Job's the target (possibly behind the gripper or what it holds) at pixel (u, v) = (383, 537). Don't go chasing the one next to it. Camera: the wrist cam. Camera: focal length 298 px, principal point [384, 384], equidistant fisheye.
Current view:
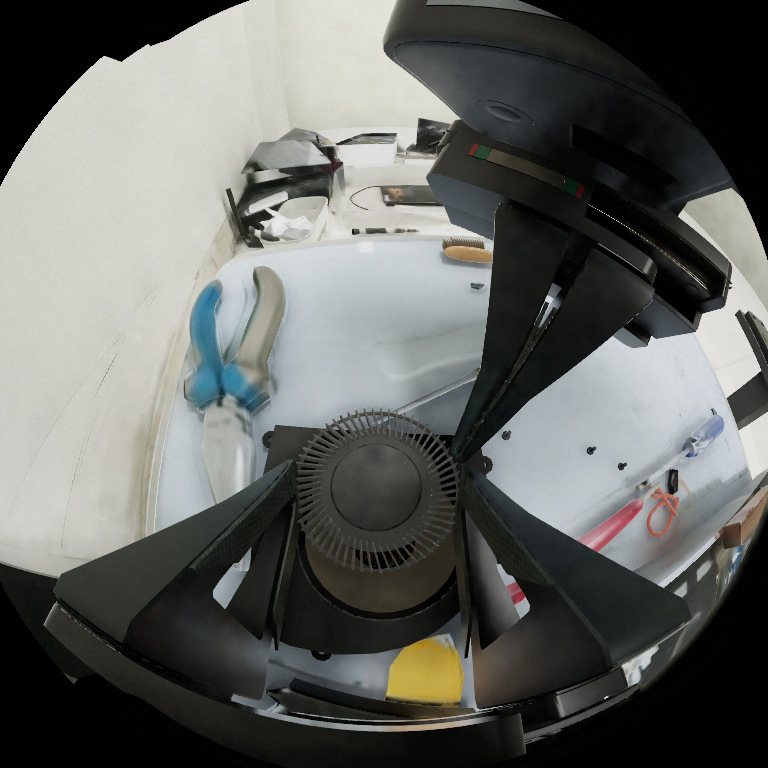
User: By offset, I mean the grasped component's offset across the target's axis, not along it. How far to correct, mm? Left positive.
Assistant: -2.4 mm
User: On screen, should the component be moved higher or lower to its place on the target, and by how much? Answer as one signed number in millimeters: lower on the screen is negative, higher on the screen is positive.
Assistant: -17.5 mm
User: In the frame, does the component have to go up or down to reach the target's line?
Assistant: It has to go down in the frame.
